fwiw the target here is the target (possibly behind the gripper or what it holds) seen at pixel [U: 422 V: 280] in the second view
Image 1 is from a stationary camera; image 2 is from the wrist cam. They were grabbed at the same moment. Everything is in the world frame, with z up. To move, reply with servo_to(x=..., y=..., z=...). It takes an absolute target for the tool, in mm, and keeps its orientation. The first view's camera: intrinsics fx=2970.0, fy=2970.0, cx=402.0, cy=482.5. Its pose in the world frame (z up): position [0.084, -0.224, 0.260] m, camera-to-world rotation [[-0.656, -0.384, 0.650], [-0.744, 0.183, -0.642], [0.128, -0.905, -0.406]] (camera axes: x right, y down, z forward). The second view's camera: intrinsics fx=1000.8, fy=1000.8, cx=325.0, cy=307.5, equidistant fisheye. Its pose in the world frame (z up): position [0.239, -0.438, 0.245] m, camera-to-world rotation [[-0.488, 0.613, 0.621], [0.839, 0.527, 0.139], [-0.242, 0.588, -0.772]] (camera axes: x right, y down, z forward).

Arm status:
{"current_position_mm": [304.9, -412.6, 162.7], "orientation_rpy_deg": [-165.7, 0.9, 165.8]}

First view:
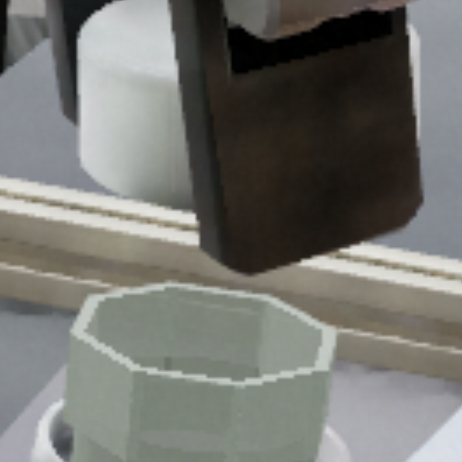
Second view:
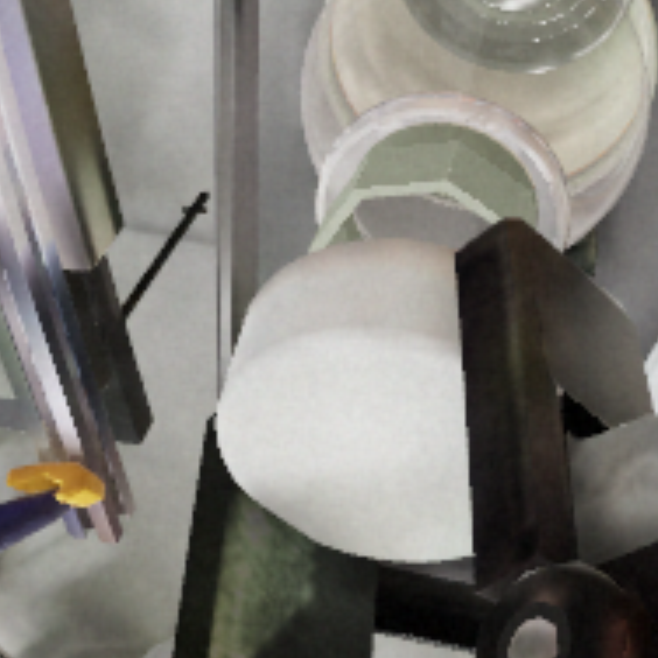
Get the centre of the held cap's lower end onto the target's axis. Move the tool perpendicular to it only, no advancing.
servo_to(x=308.1, y=-411.9, z=162.7)
